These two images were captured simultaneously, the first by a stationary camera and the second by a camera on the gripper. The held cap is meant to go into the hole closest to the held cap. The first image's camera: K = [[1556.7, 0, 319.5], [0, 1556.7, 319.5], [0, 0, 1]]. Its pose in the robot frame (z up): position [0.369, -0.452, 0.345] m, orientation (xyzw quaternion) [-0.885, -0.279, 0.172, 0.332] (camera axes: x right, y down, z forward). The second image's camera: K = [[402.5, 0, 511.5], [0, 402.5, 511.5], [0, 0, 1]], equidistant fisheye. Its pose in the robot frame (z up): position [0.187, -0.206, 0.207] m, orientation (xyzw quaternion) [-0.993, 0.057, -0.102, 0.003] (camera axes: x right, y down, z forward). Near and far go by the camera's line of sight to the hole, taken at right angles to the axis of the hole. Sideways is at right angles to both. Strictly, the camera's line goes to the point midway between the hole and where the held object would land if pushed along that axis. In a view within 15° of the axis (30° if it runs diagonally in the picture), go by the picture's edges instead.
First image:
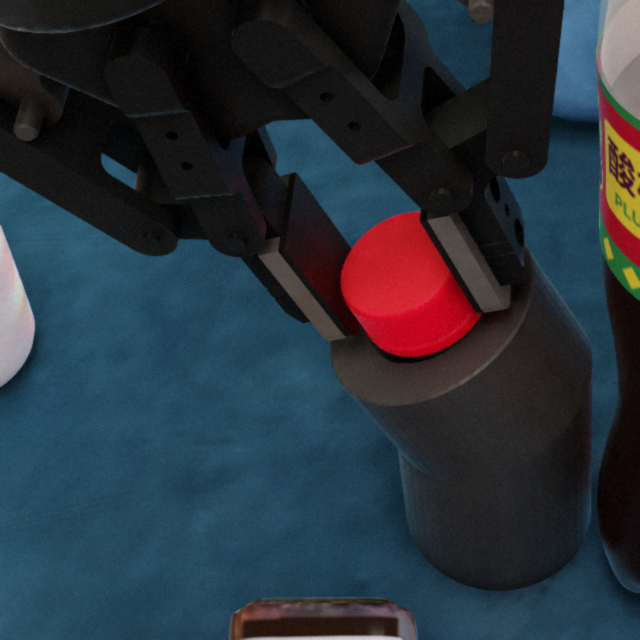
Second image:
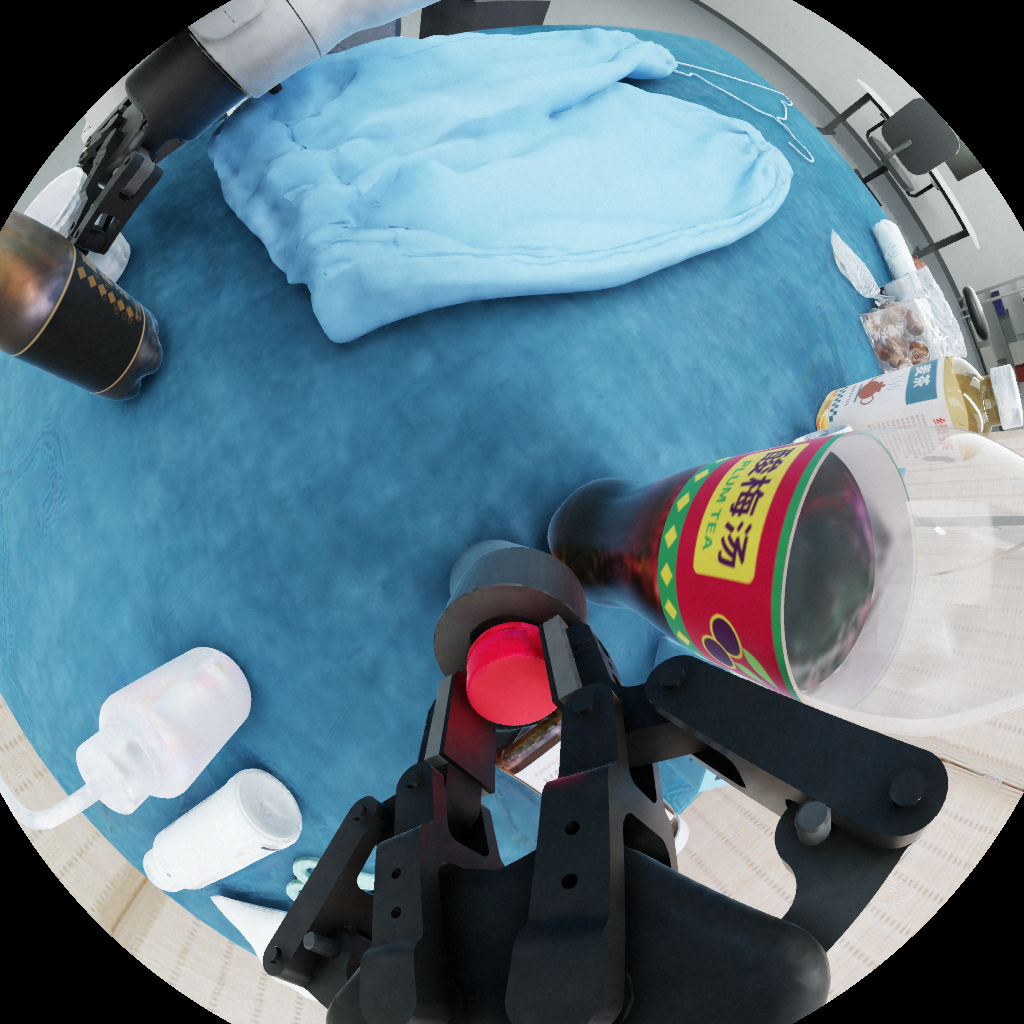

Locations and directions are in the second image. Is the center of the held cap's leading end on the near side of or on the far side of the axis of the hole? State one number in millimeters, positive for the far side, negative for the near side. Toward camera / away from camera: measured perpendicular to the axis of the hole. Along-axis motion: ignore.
0
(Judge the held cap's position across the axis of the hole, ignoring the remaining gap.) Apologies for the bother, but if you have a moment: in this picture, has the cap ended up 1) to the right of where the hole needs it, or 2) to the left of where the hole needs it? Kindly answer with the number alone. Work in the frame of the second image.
1
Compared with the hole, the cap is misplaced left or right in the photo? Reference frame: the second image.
Right
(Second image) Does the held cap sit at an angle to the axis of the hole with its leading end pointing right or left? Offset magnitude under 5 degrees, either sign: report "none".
Left
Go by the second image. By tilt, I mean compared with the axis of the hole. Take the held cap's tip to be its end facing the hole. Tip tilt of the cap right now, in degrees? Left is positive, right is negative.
+9°
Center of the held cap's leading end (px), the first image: [426, 301]
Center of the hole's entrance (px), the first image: [428, 308]
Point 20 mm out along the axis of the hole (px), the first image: [387, 256]
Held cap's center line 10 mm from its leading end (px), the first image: [410, 277]
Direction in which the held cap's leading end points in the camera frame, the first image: [0.42, 0.54, 0.73]
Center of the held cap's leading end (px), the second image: [514, 661]
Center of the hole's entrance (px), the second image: [511, 655]
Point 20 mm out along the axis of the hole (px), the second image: [504, 693]
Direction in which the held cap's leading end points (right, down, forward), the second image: [-0.05, -0.27, 0.96]
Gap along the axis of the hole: 3 mm
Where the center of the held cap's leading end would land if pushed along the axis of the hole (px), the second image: [515, 655]
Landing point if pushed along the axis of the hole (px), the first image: [433, 310]
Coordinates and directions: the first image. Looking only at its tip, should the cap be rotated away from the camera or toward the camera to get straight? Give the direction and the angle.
Toward the camera, 8°
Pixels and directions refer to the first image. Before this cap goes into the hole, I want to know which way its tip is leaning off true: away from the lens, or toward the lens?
Away from the lens
